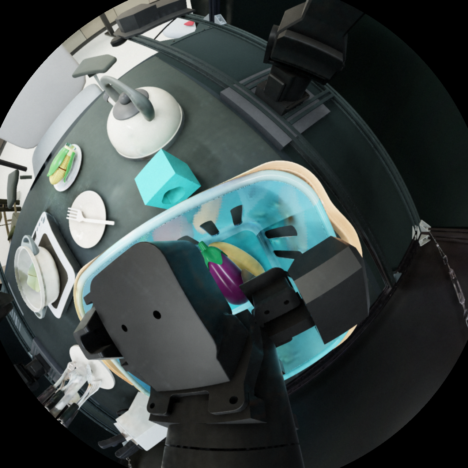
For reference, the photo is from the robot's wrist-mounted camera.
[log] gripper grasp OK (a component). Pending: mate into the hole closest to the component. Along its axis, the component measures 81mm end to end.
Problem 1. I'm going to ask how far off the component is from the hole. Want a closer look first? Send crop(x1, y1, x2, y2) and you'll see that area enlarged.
crop(110, 150, 310, 350)
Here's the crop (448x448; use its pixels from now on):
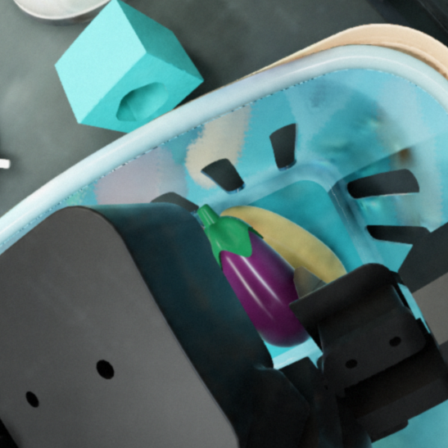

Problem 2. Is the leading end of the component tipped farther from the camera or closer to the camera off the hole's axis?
Closer

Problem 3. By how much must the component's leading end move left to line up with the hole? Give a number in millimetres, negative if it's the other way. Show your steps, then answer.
Leading end at (201, 206), hole at (142, 103)
Gap along the axis ≈ 62.3 mm
Pushed straight in, it lands at (142, 103)
Its miss has a component of 0.5 px left
Scale that way ≈ 1.98 px/mm
Offset = 0.5 / 1.98 = 0.3 mm
Answer: -0.3
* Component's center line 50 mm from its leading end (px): (267, 291)
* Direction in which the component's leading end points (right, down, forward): [-0.59, -0.80, -0.12]
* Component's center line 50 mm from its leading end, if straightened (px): (260, 303)
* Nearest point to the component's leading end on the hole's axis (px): (201, 206)
